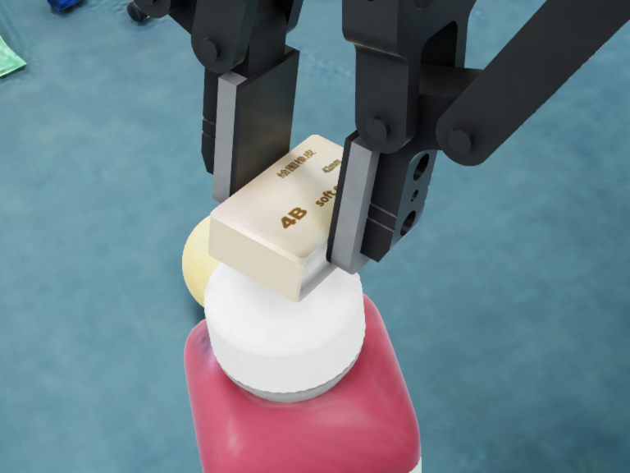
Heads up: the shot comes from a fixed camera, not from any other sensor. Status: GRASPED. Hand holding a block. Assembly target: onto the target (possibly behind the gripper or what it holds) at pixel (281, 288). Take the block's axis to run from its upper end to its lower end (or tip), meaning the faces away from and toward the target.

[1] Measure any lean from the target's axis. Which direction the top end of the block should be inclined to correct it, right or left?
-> It should be inclined to the left.
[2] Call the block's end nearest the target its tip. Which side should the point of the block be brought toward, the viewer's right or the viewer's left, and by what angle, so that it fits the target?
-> The viewer's right, 11°
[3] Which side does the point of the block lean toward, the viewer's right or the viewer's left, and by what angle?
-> The viewer's left, 11°
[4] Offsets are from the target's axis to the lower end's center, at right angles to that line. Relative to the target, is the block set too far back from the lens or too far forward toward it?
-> Too far back from the lens, 7.5 mm.
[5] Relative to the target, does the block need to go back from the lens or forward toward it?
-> Forward toward the lens, 7.5 mm.
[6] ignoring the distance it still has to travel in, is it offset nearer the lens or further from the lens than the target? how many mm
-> further from the lens, 7.5 mm
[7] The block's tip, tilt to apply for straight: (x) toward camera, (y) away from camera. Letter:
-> y
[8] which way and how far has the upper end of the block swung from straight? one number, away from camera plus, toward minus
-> +4°
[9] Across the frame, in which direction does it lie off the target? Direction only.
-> right
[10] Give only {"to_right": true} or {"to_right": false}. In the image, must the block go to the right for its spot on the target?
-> {"to_right": false}
